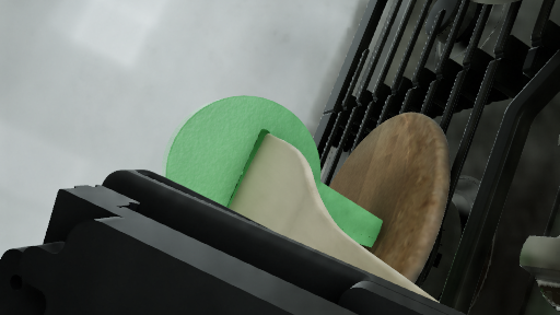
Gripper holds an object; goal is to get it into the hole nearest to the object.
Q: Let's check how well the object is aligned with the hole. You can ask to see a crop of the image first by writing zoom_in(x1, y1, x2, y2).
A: zoom_in(200, 100, 390, 290)
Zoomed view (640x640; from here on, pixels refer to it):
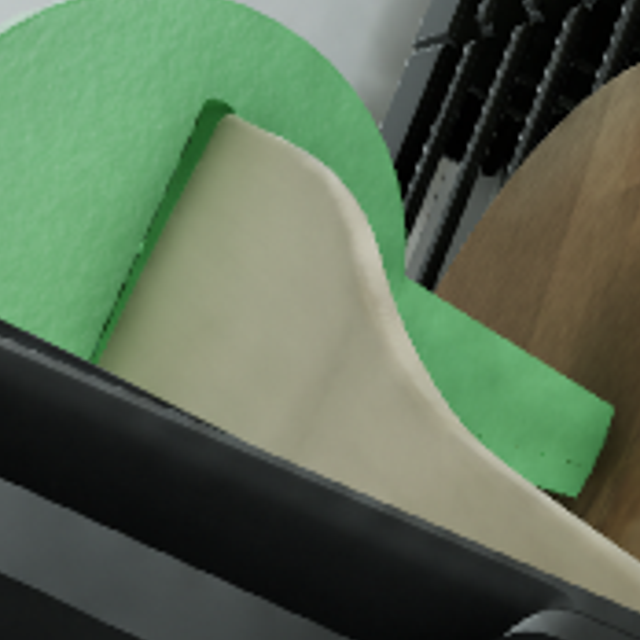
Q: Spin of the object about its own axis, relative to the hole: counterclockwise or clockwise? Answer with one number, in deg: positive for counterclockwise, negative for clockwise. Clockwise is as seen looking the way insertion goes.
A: -1
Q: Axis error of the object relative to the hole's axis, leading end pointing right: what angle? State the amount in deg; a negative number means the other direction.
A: -3
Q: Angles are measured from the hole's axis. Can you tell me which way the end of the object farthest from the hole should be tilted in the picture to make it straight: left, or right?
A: Left
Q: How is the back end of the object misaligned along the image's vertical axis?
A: Tilted down
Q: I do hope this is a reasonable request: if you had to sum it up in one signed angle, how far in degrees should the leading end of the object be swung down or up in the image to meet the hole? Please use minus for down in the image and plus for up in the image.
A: -9°
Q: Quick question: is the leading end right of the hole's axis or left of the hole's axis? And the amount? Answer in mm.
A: 0.5 mm left
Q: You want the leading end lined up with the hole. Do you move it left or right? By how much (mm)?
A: 0.5 mm right
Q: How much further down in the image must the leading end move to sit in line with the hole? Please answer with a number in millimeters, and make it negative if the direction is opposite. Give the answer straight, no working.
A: 0.3
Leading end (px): [156, 255]
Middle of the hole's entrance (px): [154, 254]
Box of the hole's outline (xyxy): [69, 94, 237, 416]
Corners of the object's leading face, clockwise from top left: [215, 120], [229, 127], [98, 388], [84, 382]
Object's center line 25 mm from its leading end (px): [193, 288]
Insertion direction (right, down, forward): [-0.27, -0.05, 0.96]
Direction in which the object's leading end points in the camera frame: [-0.31, -0.21, 0.93]
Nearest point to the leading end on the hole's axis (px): [159, 256]
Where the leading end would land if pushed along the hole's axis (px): [151, 253]
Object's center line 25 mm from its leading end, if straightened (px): [187, 265]
